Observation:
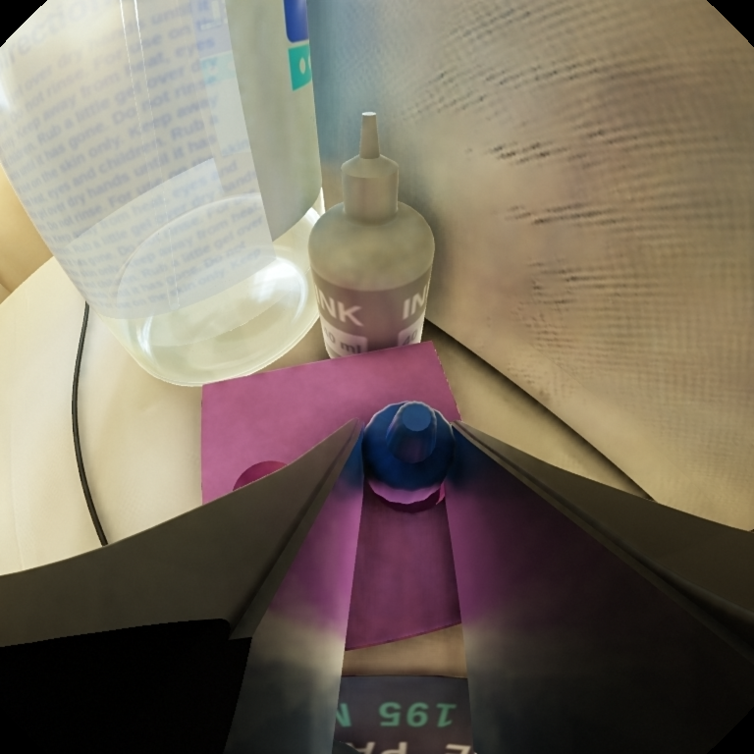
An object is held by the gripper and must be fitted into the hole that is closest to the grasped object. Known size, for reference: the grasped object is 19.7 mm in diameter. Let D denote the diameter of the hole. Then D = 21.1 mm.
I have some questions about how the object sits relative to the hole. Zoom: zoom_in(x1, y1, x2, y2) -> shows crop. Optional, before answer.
zoom_in(310, 360, 520, 570)
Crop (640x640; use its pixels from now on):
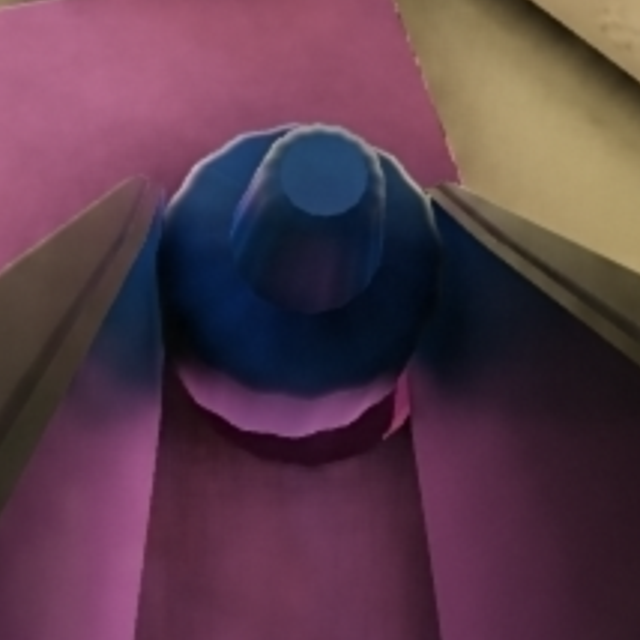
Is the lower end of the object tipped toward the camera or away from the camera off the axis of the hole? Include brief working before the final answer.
Lower end at (288, 305)
20 mm back along its center line: (311, 223)
If it were straight, that would be at (314, 199)
The difference has a component of 23.7 px toward the camera
At about 15.85 px/mm, that's 23.7 / 15.85 = 1.5 mm
Its top leans asin(1.5 / 20) = 4° that way, so its lower end points away from the camera
Answer: away
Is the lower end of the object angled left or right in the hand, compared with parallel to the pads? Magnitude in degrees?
0°
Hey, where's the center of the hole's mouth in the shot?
(304, 340)
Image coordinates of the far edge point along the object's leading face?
(322, 185)
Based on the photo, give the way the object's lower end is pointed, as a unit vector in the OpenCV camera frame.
[0.01, 0.46, 0.89]
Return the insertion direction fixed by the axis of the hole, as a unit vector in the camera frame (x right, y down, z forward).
[0.00, 0.53, 0.85]
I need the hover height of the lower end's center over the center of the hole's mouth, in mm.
8.8 mm
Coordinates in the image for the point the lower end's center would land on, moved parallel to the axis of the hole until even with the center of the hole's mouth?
(280, 338)
